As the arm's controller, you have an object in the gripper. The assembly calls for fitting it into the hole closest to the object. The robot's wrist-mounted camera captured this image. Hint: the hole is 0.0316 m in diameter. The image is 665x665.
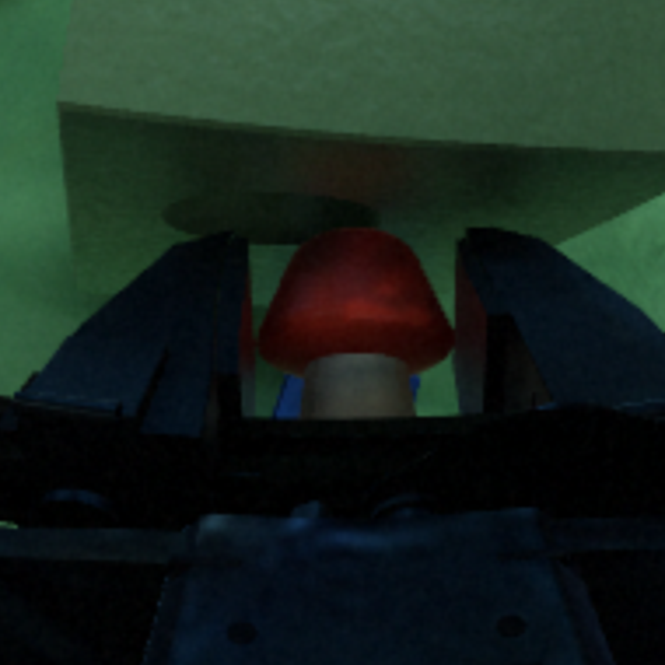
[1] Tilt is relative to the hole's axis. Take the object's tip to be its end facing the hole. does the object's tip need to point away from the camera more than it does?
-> no
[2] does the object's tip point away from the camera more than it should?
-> yes
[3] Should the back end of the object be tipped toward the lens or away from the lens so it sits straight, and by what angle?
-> Away from the lens, 15°
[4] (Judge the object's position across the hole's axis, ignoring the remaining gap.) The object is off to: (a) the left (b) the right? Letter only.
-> b
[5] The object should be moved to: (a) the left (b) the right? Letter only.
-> a
